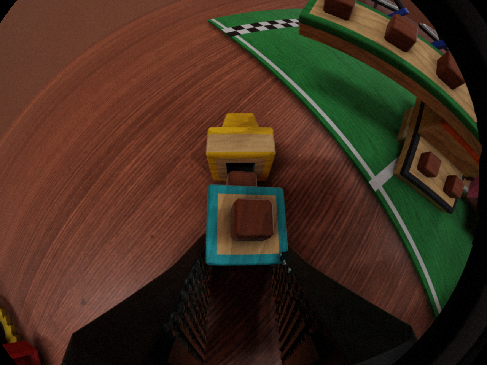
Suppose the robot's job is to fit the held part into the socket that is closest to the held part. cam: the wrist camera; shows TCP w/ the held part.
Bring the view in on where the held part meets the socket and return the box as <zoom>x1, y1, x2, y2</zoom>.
<zoom>180, 130, 320, 270</zoom>
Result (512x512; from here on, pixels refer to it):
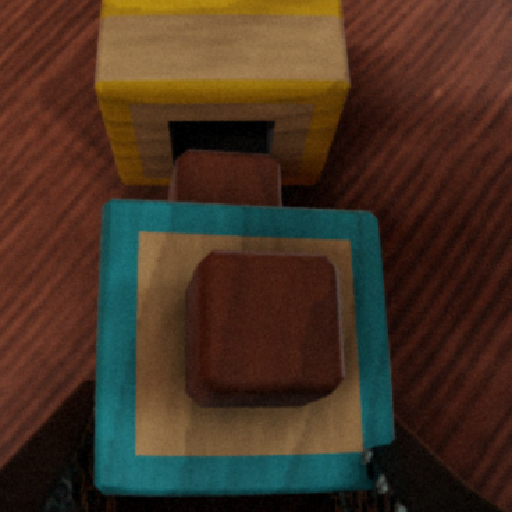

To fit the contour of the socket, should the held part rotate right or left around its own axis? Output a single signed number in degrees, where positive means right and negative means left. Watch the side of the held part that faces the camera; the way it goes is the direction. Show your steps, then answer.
Across its leading end, its midline runs from [172, 165] to [270, 171]
Matched to the socket, that would run from [172, 169] to [271, 168]
So it's rolled about 9° right
Final answer: -9

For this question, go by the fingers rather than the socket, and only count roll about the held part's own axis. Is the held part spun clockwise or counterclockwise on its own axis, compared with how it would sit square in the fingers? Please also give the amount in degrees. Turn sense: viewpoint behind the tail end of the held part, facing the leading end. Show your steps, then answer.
Across its leading end, its midline runs from [172, 165] to [270, 171]
Square in the fingers, that would run from [172, 169] to [271, 168]
So it's rolled about 9° clockwise
Final answer: 9 degrees clockwise

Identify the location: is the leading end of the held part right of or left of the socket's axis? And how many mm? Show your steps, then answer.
Leading end at [221, 168], socket at [221, 144]
Gap along the axis ≈ 4.0 mm
Pushed straight in, it lands at [221, 142]
Its miss has a component of 0.4 px right
Scale that way ≈ 7.23 px/mm
Offset = 0.4 / 7.23 = 0.1 mm
Final answer: 0.1 mm right

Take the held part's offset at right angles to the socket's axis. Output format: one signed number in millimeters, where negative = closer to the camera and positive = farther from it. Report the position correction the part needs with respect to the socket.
0.8

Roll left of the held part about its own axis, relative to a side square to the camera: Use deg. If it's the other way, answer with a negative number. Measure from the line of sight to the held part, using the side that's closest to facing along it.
-10

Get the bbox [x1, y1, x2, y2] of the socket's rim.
[167, 120, 276, 165]

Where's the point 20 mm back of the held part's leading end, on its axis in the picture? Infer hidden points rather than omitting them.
[224, 312]

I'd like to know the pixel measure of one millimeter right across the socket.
7.2

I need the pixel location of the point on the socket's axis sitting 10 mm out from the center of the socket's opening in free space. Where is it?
[222, 212]
